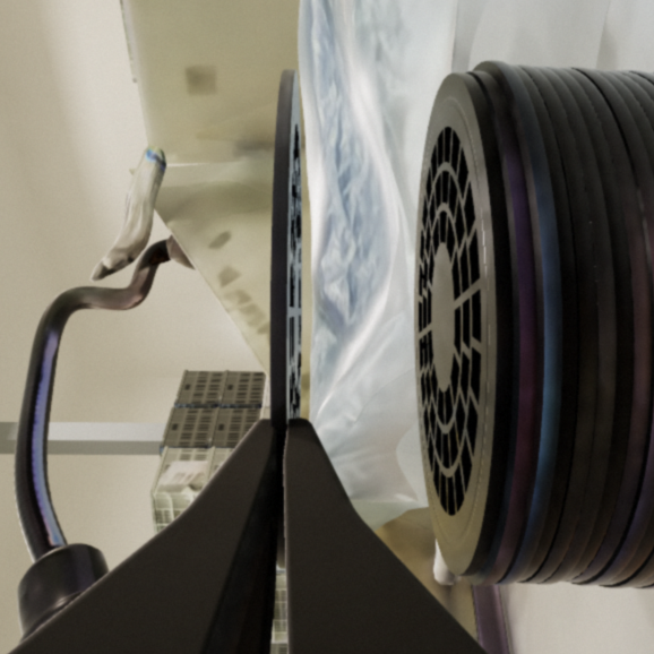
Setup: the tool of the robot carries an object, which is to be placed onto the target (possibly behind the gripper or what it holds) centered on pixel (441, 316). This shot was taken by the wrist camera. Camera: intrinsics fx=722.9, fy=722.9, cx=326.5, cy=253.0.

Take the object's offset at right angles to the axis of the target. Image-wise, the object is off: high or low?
High
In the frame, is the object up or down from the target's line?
It's up from the line in the frame.
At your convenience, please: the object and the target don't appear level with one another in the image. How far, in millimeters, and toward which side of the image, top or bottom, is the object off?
Toward the top, 0.9 mm
